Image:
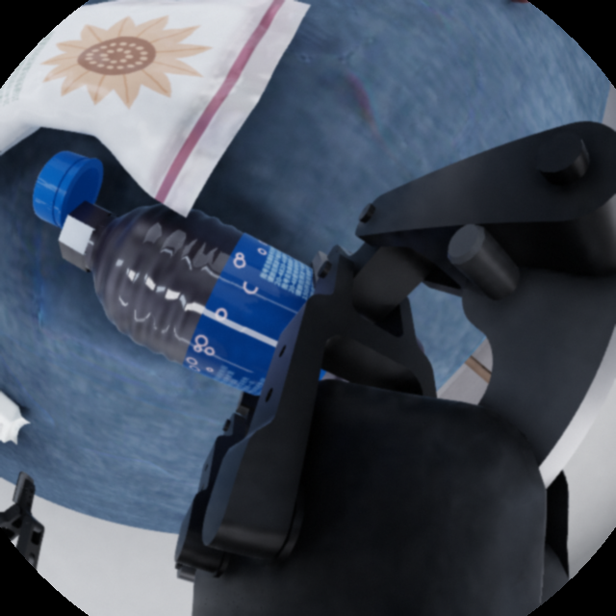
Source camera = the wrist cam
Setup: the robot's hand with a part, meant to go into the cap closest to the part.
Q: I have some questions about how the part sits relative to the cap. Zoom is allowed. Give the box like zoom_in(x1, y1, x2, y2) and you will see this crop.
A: zoom_in(0, 60, 300, 360)
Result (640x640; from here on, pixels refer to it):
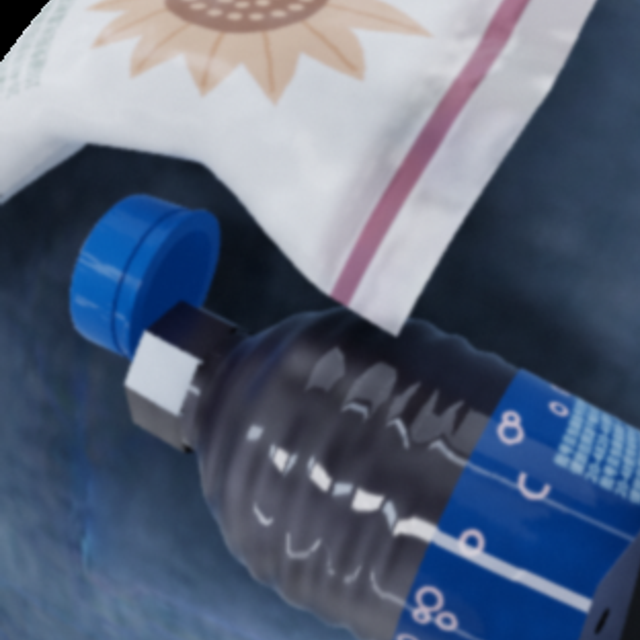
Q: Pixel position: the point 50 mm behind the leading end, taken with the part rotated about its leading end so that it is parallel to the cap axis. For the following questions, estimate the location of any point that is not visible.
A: (382,453)
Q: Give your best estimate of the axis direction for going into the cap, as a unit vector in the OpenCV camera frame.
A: [-0.81, -0.34, -0.48]
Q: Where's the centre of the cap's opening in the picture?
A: (176,291)
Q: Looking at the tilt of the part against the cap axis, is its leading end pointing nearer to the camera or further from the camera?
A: further
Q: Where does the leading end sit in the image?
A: (168,363)
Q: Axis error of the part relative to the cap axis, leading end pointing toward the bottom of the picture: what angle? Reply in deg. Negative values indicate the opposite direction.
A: -3
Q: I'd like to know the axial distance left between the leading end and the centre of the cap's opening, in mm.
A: 4.7 mm
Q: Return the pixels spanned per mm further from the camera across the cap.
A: 2.0
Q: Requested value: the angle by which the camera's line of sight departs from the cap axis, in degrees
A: 63 degrees
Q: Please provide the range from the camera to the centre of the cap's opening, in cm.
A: 12.5 cm
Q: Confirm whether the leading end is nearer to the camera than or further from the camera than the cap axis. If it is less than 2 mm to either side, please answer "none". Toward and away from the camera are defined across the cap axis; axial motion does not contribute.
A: none
